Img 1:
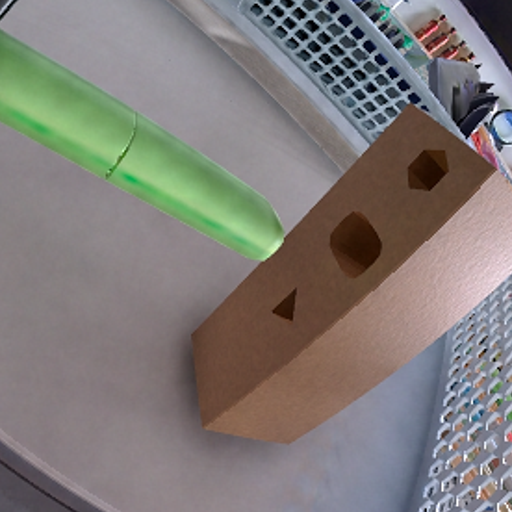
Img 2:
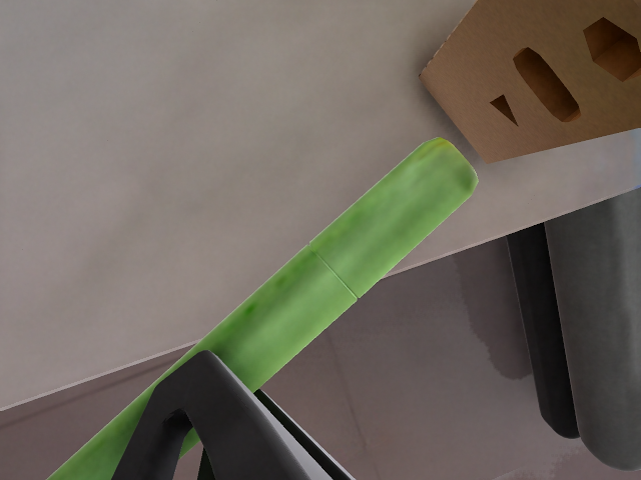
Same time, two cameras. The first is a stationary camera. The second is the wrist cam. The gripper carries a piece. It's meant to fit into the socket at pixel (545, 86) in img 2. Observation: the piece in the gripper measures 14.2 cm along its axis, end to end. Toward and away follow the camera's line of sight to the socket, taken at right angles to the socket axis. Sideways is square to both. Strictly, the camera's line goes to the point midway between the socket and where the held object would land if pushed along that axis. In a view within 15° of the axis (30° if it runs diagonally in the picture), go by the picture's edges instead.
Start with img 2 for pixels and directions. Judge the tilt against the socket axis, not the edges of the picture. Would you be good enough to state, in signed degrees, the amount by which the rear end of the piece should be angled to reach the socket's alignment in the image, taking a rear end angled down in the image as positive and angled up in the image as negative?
-3°

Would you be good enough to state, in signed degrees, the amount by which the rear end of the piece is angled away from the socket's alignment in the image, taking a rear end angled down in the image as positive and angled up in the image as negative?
+3°

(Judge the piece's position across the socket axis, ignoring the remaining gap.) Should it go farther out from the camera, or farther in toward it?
Farther in toward the camera, 8.7 mm.

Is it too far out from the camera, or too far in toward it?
Too far out from the camera, 8.7 mm.

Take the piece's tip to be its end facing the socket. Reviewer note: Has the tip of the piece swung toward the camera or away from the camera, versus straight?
The tip has swung 3° away from the camera.

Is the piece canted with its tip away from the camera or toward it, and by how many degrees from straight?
Tip away from the camera, 3°

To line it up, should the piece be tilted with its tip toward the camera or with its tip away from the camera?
Tilt it 3° with its tip toward the camera.
